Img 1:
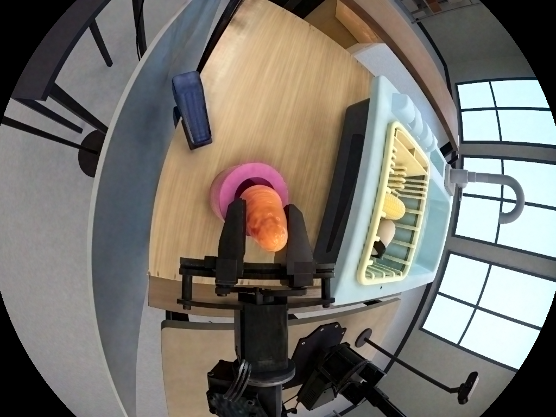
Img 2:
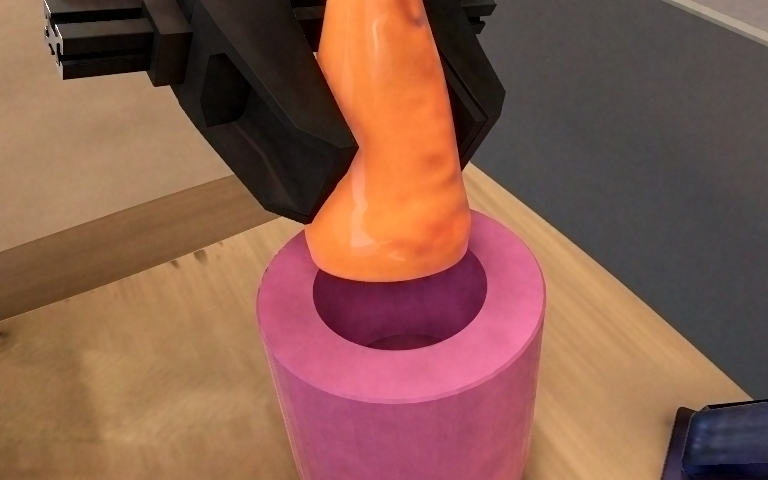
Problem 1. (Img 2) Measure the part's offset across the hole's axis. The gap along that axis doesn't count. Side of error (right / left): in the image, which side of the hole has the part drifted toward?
Left
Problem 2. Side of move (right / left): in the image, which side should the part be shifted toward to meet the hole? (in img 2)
Right
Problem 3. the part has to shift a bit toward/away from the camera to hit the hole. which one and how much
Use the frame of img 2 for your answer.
toward, 3 mm
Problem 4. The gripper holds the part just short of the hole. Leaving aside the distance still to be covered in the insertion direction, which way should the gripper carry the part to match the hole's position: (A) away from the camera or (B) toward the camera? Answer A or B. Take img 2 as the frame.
B
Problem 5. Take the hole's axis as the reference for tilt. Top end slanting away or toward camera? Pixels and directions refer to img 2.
away
